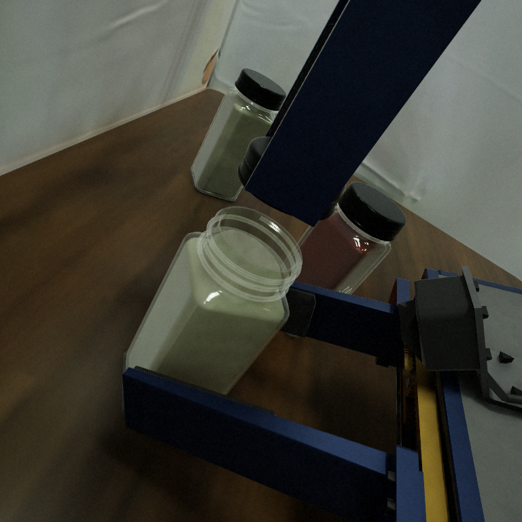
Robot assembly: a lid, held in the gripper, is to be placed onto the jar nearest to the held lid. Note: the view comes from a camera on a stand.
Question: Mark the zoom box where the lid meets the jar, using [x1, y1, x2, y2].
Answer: [160, 140, 350, 330]
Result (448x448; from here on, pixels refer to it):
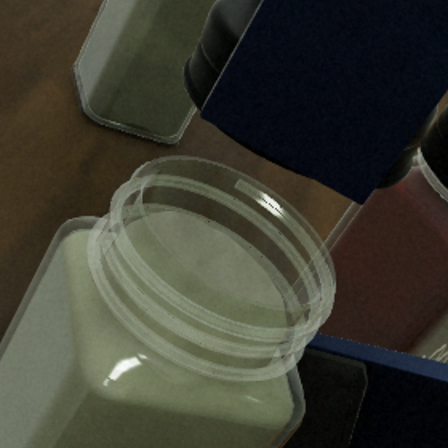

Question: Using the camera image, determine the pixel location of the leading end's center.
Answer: [297, 117]

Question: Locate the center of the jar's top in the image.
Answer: [238, 228]

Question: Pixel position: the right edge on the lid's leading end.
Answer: [408, 173]

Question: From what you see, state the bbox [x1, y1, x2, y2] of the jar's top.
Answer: [130, 152, 339, 314]

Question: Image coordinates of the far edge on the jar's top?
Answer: [266, 184]

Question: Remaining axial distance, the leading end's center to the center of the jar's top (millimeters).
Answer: 10.5 mm

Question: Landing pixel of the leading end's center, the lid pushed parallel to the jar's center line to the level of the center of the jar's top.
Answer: [267, 165]

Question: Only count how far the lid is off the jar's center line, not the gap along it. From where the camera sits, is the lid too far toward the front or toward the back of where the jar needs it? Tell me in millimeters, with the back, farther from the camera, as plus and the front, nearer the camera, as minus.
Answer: +24.0 mm

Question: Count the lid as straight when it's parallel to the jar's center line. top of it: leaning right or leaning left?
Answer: left
